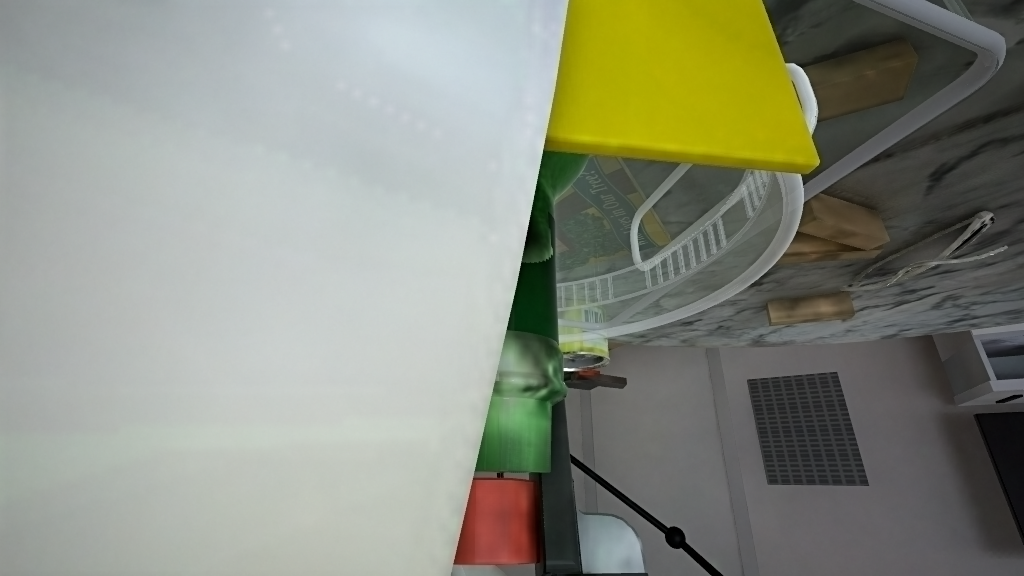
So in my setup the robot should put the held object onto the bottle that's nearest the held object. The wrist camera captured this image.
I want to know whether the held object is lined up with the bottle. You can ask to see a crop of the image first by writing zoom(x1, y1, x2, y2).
zoom(390, 356, 610, 576)
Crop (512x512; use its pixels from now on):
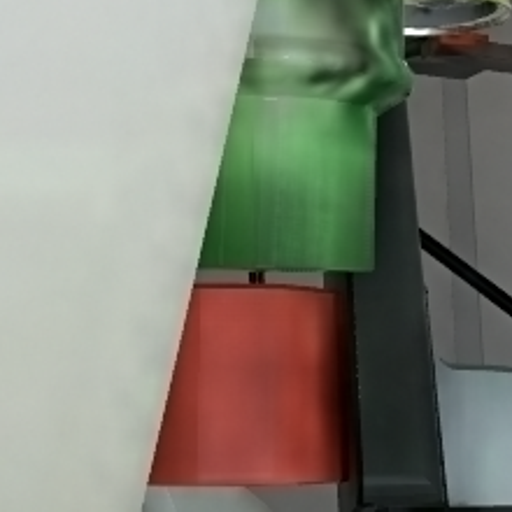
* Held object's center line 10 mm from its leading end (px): (222, 421)

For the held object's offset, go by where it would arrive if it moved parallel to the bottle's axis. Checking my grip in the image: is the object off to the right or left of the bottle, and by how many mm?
Left, 3 mm

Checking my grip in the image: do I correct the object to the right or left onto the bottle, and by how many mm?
Right, 3 mm
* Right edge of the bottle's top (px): (375, 271)
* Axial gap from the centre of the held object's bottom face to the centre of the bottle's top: 0.002 m

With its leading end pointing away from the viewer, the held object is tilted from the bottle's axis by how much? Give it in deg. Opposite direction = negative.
6

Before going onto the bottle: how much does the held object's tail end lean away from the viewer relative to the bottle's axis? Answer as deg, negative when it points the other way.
-6
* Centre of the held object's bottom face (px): (224, 297)
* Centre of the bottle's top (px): (255, 270)
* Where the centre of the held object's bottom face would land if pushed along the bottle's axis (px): (225, 271)

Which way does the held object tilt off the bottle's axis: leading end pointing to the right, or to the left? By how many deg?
Left, 1 degree
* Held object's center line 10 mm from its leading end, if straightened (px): (221, 421)
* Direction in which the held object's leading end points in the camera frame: [-0.01, -0.87, 0.49]
